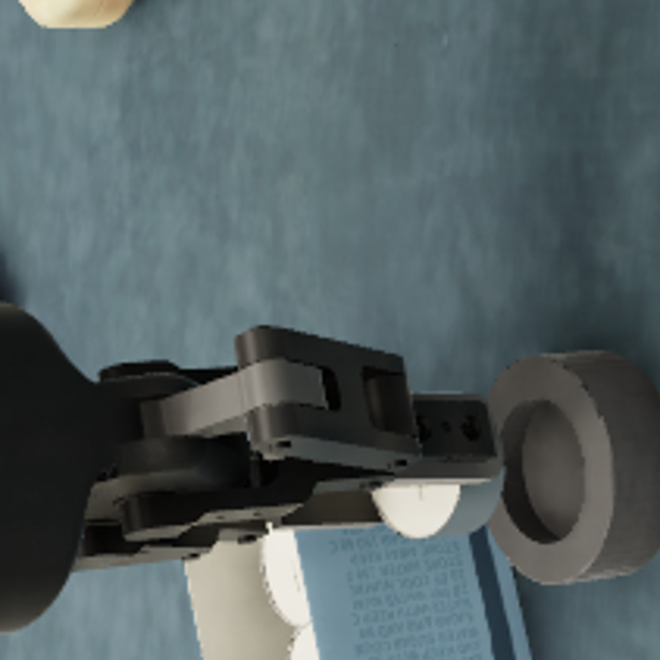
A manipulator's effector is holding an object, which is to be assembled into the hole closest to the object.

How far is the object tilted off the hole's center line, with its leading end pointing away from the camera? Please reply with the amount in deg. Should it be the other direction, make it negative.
8

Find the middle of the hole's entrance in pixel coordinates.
(539, 471)

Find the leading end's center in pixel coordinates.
(456, 463)

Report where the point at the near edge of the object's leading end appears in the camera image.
(505, 457)

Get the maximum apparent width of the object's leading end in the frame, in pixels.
144 px

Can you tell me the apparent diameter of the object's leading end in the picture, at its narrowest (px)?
97 px

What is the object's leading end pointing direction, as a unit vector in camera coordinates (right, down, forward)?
[0.81, -0.07, 0.58]

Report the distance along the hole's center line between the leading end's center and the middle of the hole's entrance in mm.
28 mm

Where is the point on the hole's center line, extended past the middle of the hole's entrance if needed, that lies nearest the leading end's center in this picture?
(454, 481)

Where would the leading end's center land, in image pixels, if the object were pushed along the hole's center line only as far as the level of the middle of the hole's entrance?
(541, 453)

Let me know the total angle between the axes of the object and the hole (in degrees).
8°
